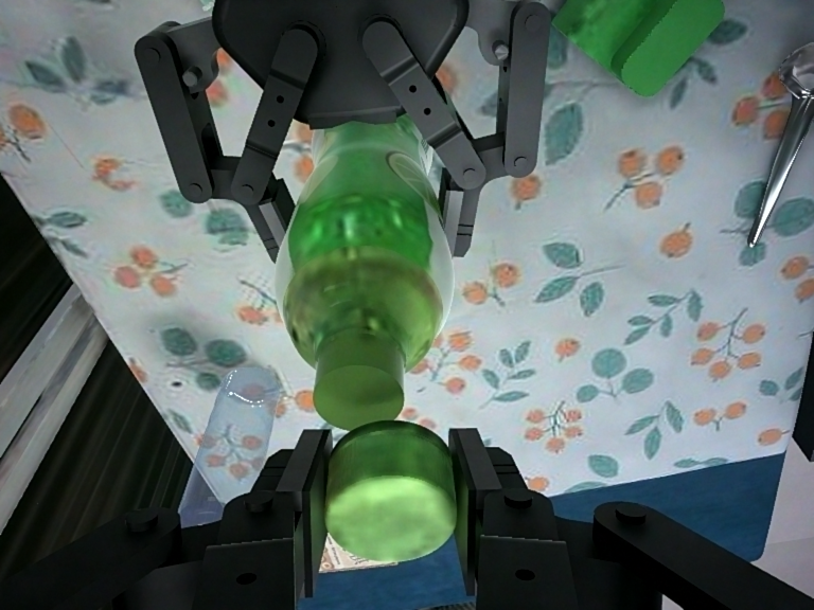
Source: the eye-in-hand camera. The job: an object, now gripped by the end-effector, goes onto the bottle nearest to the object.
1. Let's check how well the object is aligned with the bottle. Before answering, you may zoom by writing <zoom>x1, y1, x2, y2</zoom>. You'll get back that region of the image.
<zoom>260, 300, 510, 550</zoom>
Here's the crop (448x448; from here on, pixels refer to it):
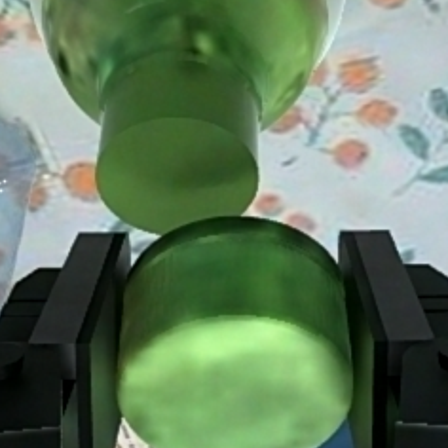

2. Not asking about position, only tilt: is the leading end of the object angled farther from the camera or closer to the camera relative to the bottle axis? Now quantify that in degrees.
4 deg farther

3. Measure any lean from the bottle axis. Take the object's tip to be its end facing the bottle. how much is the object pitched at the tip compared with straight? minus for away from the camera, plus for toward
-4°

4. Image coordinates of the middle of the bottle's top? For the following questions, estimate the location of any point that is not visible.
(177, 180)

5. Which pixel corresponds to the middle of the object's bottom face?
(235, 297)

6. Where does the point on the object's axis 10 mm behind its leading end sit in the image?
(235, 355)

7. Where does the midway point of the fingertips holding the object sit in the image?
(234, 316)

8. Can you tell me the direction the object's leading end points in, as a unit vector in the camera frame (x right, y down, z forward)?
[-0.02, -0.52, 0.85]

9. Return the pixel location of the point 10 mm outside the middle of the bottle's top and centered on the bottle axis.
(174, 228)

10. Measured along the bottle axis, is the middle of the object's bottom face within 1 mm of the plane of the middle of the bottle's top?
no

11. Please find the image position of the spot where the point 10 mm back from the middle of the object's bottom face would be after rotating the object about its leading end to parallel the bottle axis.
(235, 359)

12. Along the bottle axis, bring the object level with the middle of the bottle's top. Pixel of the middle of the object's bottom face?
(235, 180)
